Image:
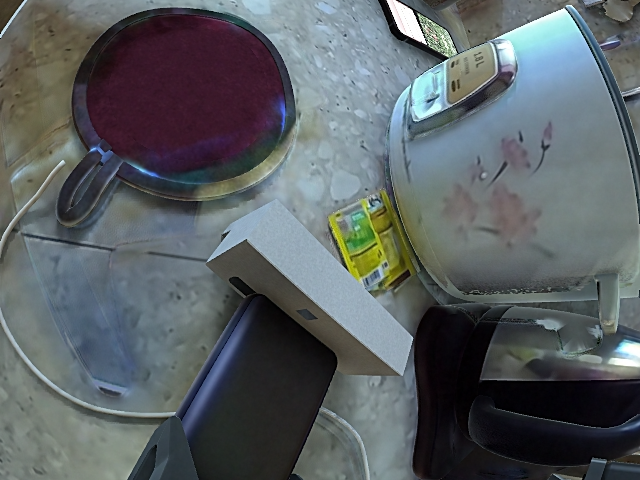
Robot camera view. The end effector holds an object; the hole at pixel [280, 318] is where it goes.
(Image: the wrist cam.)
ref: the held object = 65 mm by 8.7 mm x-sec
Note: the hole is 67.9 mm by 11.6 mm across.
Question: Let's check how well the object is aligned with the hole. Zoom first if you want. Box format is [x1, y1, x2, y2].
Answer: [140, 180, 440, 480]
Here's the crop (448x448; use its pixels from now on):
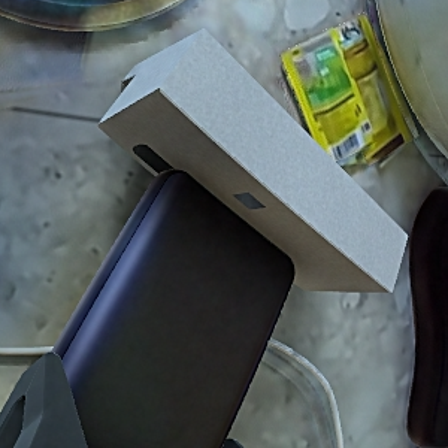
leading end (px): (237, 217)
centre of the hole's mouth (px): (209, 206)
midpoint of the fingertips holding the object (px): (138, 414)
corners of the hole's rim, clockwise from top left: (129, 148), (144, 142), (283, 256), (262, 256)
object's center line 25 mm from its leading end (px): (206, 280)
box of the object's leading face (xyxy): [173, 166, 293, 259]
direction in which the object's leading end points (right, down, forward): [0.36, -0.69, 0.63]
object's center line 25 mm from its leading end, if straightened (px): (205, 280)
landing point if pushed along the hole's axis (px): (237, 217)
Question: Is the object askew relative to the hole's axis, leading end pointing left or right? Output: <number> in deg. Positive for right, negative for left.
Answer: -1
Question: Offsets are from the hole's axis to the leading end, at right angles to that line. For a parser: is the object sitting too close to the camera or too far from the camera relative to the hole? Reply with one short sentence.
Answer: It is too close to the camera.
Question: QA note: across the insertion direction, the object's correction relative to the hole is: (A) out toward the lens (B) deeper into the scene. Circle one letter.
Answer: B
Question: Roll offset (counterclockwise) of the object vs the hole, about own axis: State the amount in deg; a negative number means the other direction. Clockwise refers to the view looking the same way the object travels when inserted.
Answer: -1
